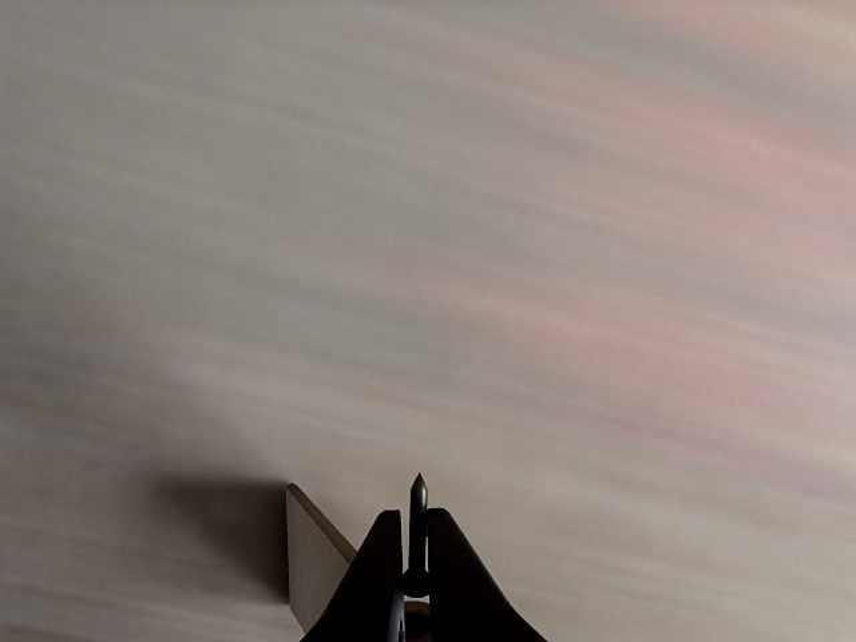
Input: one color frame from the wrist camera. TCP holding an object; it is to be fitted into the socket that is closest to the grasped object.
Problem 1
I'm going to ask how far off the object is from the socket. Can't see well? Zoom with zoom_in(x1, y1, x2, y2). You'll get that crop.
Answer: zoom_in(270, 352, 560, 642)
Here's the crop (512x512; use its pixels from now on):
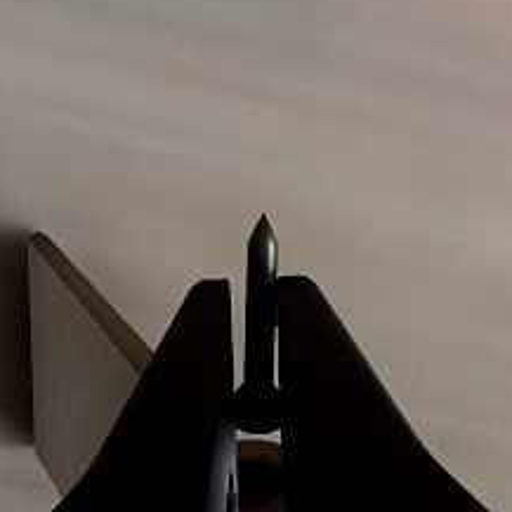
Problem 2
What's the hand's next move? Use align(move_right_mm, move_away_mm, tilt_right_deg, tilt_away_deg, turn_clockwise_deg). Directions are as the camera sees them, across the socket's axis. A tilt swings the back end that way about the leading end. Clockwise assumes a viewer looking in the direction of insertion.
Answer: align(-0.4, 1.9, 0, -1, 0)
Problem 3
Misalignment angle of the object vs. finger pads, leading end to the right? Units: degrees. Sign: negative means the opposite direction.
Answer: -3
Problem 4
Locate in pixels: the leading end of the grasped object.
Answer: [257, 414]
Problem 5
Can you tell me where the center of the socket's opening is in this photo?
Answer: [252, 482]
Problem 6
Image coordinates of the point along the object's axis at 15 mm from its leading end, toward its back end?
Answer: [262, 264]
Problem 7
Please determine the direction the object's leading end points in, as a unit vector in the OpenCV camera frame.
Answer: [-0.03, 0.97, 0.23]
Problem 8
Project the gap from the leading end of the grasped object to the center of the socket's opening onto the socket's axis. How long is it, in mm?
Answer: 9 mm
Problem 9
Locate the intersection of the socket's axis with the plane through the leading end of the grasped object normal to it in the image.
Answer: [253, 400]
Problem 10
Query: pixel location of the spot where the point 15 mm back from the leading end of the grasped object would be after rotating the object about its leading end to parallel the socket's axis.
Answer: [260, 266]
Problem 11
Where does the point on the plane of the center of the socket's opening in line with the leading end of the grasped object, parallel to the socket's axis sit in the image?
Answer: [255, 497]
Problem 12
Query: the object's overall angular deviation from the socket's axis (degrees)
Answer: 2°
